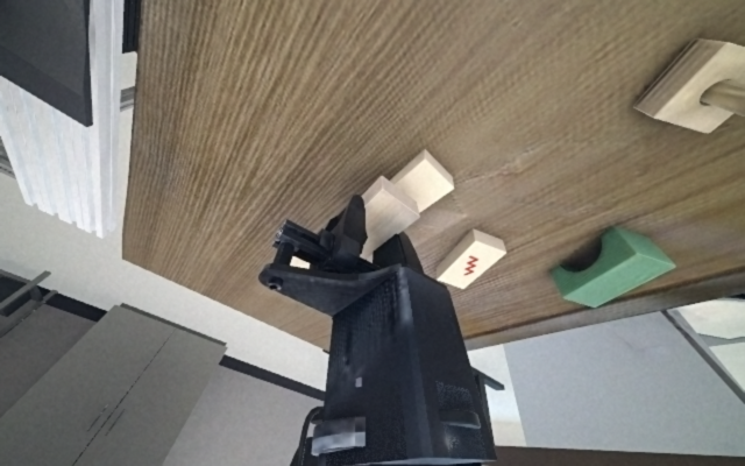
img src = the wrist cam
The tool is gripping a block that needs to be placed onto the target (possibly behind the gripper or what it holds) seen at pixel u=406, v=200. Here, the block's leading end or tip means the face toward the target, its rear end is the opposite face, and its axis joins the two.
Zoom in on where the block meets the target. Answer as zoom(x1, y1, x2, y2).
zoom(270, 90, 520, 340)
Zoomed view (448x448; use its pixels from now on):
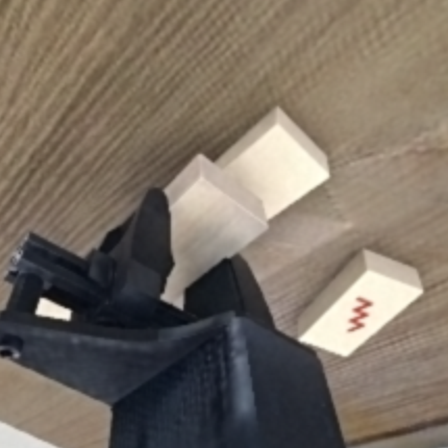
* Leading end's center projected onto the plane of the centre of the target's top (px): (184, 196)
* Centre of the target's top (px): (243, 198)
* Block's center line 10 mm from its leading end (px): (175, 248)
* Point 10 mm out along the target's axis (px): (242, 214)
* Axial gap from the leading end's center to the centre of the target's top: 21.2 mm
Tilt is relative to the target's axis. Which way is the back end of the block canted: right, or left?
It's canted right.
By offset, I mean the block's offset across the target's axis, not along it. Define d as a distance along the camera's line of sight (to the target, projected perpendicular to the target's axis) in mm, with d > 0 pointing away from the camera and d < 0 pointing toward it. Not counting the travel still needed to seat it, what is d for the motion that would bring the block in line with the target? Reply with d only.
-3.3
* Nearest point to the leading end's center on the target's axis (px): (240, 233)
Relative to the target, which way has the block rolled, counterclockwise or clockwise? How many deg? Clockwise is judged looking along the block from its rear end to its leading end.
0°
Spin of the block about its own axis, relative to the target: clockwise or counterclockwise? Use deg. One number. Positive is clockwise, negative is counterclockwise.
0
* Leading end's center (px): (175, 229)
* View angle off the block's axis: 41°
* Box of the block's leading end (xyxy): [97, 151, 264, 288]
